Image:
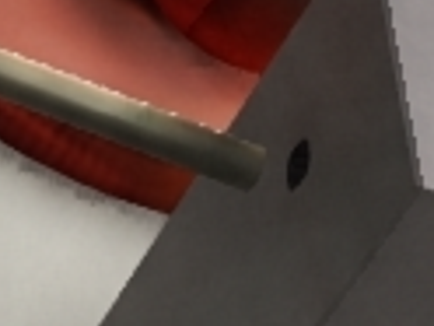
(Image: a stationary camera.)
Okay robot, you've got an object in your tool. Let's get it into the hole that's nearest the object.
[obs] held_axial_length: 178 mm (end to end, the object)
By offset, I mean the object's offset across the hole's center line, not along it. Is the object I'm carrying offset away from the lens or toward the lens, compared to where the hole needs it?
It's offset away from the lens.
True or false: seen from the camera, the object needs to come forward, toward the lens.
True
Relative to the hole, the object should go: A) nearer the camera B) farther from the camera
A
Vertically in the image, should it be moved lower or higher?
Higher
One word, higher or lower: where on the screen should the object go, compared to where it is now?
higher
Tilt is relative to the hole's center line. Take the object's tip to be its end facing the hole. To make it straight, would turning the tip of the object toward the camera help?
No
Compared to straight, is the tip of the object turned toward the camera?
Yes
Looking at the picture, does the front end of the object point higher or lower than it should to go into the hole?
lower
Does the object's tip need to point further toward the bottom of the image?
No
